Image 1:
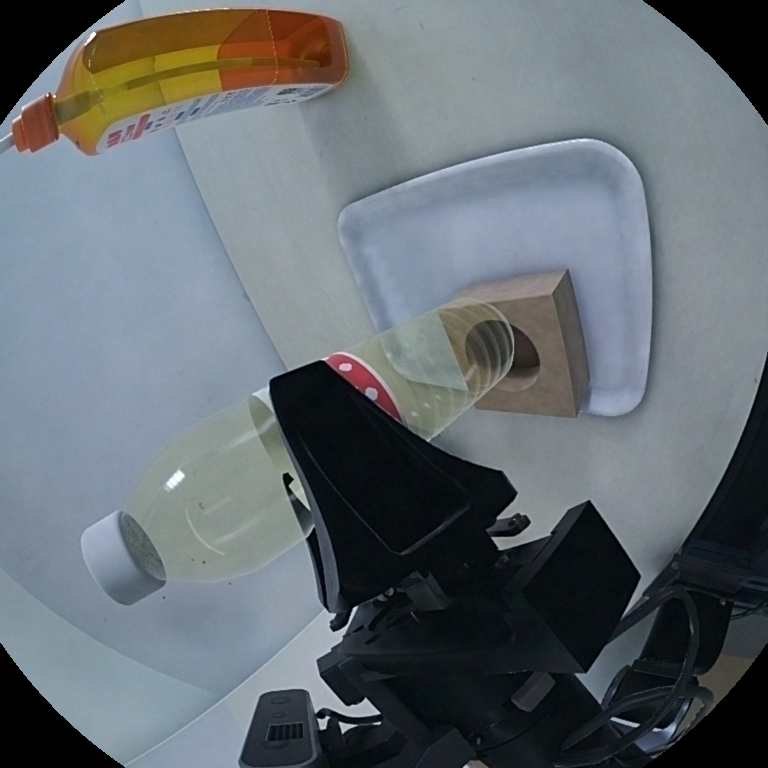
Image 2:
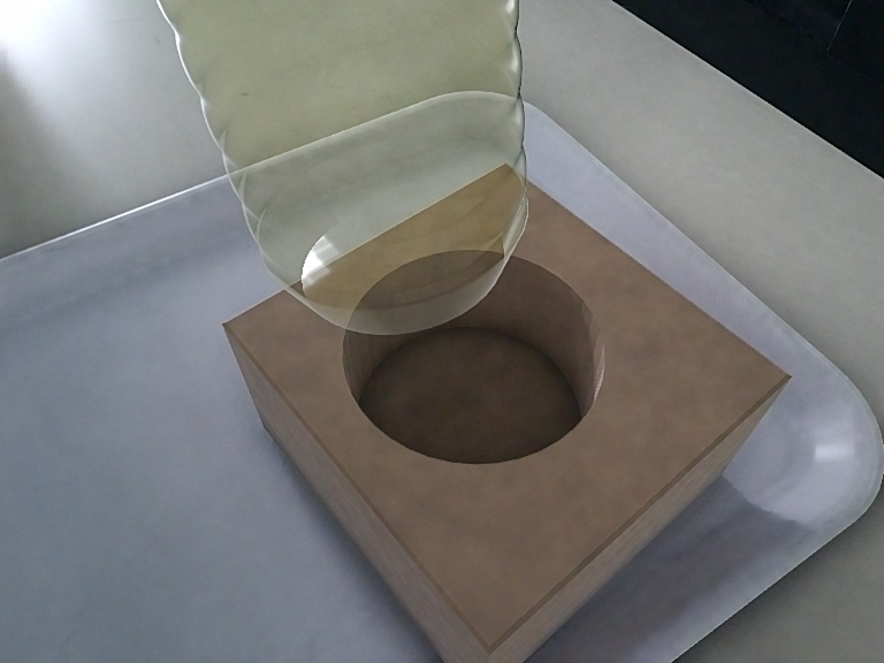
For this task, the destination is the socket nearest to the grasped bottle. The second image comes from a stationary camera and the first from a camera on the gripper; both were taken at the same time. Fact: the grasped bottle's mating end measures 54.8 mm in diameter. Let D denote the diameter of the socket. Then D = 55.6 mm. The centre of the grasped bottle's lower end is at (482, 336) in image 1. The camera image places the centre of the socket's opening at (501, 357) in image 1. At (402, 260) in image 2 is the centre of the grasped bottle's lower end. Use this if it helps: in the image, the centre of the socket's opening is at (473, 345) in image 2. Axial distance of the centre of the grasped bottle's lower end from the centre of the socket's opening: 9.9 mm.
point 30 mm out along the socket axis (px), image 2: (479, 247)

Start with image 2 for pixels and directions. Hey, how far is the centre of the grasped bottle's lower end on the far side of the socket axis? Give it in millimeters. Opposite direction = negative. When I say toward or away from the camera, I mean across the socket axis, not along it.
15.5

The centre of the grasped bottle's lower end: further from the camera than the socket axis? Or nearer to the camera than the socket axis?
further
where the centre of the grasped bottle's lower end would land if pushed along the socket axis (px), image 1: (489, 329)
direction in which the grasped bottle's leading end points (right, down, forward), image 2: [0.12, 0.68, 0.72]

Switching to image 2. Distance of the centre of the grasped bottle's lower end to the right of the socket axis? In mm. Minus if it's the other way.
-15.1

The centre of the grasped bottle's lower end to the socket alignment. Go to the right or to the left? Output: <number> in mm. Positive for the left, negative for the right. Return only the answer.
-15.1
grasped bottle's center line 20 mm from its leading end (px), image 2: (385, 182)

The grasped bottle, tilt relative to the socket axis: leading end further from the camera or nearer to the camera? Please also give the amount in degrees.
7 degrees nearer

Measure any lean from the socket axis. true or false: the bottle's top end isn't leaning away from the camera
false
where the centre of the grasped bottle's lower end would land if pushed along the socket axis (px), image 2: (404, 289)
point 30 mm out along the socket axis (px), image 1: (480, 383)
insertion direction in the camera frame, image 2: [0.00, 0.60, 0.80]
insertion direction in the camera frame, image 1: [0.64, -0.57, 0.51]

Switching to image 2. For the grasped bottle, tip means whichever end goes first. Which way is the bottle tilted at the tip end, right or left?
Right

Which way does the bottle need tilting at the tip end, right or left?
Left

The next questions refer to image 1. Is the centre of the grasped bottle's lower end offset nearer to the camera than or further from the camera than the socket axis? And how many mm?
12.1 mm nearer

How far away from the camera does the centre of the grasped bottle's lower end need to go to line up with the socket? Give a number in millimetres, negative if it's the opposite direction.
12.1

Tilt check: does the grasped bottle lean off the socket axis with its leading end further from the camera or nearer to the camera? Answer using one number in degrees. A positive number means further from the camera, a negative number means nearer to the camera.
5

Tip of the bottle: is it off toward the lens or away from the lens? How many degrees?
Away from the lens, 5°
